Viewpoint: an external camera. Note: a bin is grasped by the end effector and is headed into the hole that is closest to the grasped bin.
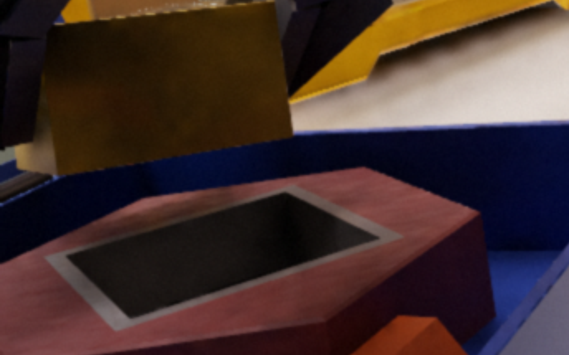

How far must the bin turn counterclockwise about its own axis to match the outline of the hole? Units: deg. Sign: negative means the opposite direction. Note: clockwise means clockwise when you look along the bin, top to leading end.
+0.7

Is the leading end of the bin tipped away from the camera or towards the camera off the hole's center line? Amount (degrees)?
towards, 9.6 deg

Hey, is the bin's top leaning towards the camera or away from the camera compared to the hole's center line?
away

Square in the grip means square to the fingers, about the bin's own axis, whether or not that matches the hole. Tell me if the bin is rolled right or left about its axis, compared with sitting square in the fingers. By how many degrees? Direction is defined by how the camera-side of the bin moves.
right, 0.3 deg

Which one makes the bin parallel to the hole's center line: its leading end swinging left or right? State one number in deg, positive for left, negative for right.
-2.8

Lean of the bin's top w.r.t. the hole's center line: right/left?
right

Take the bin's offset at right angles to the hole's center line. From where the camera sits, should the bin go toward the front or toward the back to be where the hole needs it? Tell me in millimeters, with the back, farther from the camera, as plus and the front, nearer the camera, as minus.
-21.1 mm

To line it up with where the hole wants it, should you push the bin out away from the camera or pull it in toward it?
Pull in

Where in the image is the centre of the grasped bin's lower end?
[151, 153]

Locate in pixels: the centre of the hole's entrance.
[217, 247]

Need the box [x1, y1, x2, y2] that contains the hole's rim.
[64, 191, 380, 319]

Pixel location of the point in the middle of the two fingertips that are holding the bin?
[132, 76]

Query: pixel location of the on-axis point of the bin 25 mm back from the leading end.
[134, 35]

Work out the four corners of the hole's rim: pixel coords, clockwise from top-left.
[64, 255], [285, 191], [380, 238], [130, 319]

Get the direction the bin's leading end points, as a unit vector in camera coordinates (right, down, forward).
[0.13, 0.99, 0.02]

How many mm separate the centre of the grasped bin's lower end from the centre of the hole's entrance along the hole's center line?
16.4 mm

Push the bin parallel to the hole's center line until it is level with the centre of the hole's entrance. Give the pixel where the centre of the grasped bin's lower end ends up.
[166, 228]

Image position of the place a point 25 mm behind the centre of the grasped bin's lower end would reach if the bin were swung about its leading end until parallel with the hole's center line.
[128, 37]

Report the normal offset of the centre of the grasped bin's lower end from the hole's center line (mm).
23.0 mm
